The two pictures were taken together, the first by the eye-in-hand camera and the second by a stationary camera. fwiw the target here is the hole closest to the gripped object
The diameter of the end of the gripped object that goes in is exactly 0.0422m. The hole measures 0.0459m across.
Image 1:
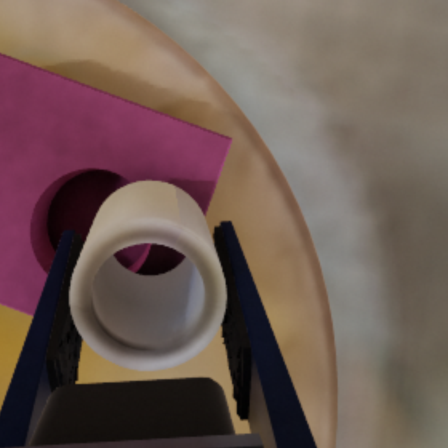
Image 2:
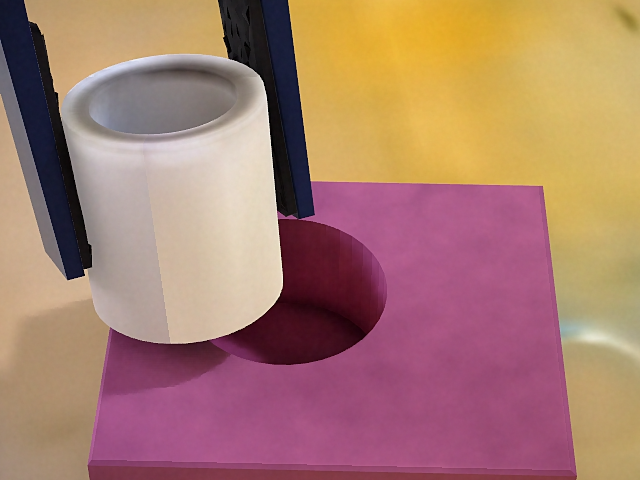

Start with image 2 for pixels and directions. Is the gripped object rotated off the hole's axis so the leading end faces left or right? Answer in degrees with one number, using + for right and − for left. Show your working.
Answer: Leading end at x=188, y=290
30 mm back along its center line: x=173, y=172
If it were straight, that would be at x=181, y=190
The difference has a component of 8.1 px left
At about 4.78 px/mm, that's 8.1 / 4.78 = 1.7 mm
Its back end leans asin(1.7 / 30) = 3° that way, so its leading end points right
Final answer: 3

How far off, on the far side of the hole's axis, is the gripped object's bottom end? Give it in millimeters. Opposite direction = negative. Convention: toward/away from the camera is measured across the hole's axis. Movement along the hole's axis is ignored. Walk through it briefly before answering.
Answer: Leading end at x=188, y=290, hole at x=285, y=288
Gap along the axis ≈ 4.8 mm
Pushed straight in, it lands at x=189, y=305
Its miss has a component of 12.7 px closer to the camera
Scale that way ≈ 3.2 px/mm
Offset = 12.7 / 3.2 = 4.0 mm
Final answer: -4.0

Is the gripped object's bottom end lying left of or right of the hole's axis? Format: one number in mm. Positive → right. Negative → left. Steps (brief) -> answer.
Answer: Leading end at x=188, y=290, hole at x=285, y=288
Gap along the axis ≈ 4.8 mm
Pushed straight in, it lands at x=189, y=305
Its miss has a component of 96.5 px left
Scale that way ≈ 4.45 px/mm
Offset = 96.5 / 4.45 = 21.7 mm
Final answer: -21.7

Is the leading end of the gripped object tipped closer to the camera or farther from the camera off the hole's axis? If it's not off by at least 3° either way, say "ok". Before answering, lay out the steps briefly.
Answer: If it were straight, the gripped object would be seen about 44° from end-on
It's seen about 57° from end-on
Its back end leans 57 - 44 = 13° farther from the camera, so its leading end points closer to the camera
Final answer: Closer
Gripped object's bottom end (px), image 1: x=150, y=236
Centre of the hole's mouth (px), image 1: x=91, y=229
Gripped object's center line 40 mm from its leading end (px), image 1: x=148, y=285
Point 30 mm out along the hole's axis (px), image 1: x=79, y=240
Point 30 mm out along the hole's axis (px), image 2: x=284, y=190
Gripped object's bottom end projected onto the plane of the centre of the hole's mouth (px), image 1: x=150, y=234
